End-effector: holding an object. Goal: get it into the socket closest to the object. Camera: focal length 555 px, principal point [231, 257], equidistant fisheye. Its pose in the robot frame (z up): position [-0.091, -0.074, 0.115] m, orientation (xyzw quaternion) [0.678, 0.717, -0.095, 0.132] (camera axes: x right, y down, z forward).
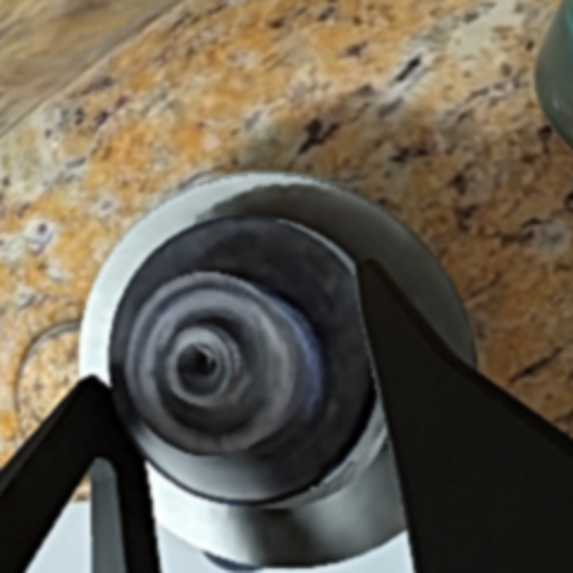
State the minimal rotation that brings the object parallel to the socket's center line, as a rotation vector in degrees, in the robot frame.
[-4, 10, 0]

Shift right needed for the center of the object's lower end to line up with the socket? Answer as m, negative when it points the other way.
0.0003

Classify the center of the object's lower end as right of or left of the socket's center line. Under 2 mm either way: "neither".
neither

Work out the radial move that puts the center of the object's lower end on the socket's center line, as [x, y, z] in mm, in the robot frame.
[7.1, 0.7, 0.0]

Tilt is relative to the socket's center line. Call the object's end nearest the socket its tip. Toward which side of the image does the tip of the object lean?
Right

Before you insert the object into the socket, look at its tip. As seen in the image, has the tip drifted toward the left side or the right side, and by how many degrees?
The right side, 4 degrees

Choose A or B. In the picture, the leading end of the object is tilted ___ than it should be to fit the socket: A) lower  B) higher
A

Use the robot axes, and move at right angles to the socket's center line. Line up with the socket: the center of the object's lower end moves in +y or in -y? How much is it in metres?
0.0007 m +y

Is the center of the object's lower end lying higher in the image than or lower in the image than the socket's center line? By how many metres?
0.0071 m higher
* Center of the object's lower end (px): [244, 360]
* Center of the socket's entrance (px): [258, 388]
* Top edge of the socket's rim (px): [259, 253]
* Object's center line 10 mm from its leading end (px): [222, 363]
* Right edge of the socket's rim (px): [395, 397]
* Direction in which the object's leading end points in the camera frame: [0.38, 0.13, 0.92]
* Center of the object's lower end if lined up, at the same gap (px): [246, 400]
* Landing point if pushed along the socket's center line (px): [257, 351]
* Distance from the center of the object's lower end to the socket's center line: 0.0071 m
